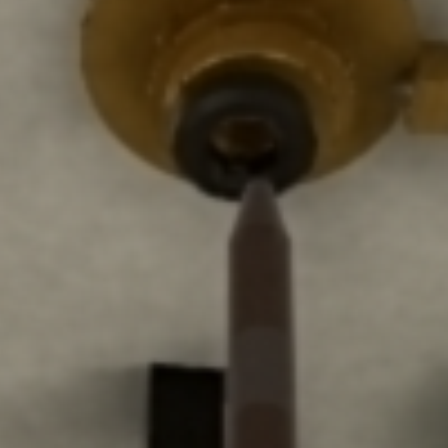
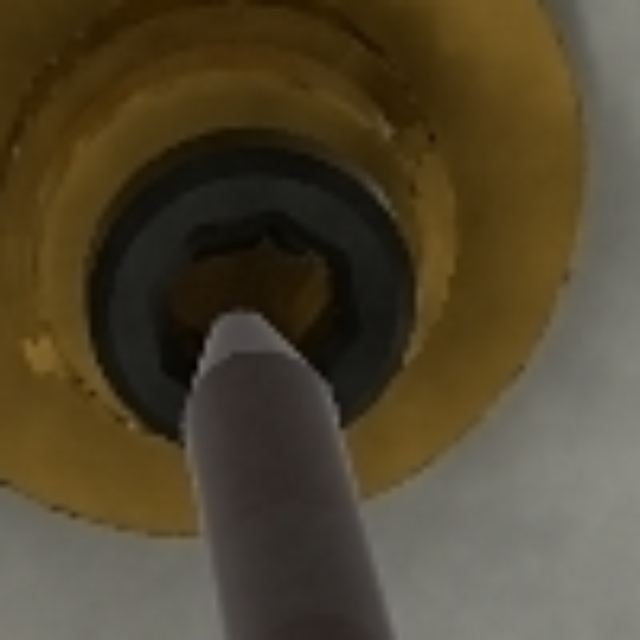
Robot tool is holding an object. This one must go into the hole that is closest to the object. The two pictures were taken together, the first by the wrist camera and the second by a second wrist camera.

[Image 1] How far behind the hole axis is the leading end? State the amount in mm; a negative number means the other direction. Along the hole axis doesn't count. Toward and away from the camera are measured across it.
+0.3

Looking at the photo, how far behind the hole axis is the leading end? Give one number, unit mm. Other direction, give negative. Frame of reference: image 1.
+0.3

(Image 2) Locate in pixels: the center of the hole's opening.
(253, 312)

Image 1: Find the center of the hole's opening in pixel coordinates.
(245, 153)

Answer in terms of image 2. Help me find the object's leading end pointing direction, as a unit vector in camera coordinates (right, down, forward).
[-0.09, -0.43, 0.90]

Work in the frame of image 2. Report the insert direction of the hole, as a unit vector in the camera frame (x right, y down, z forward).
[-0.09, -0.40, 0.91]

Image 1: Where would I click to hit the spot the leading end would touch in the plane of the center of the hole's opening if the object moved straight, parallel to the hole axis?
(258, 155)

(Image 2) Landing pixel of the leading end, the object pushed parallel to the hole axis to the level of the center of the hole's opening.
(230, 297)

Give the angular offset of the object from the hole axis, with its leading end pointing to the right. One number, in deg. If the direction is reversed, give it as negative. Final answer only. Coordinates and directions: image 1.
+1

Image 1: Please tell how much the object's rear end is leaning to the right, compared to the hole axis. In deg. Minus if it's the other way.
-1

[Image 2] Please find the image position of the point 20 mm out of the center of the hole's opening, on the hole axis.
(290, 449)

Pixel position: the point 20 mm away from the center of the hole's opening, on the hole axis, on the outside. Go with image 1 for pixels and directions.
(248, 264)

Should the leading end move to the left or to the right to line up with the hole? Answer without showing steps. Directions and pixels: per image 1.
Left

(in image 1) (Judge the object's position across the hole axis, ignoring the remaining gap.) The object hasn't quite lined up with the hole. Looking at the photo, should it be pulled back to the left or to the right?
It should be pulled back to the left.

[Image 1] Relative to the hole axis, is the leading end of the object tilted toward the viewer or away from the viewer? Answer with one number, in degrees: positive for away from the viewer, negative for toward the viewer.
+2

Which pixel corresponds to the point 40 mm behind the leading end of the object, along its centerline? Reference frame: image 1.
(261, 423)

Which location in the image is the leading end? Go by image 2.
(240, 339)

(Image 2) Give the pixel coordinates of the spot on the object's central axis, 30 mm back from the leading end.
(296, 583)

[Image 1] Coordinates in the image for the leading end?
(259, 189)
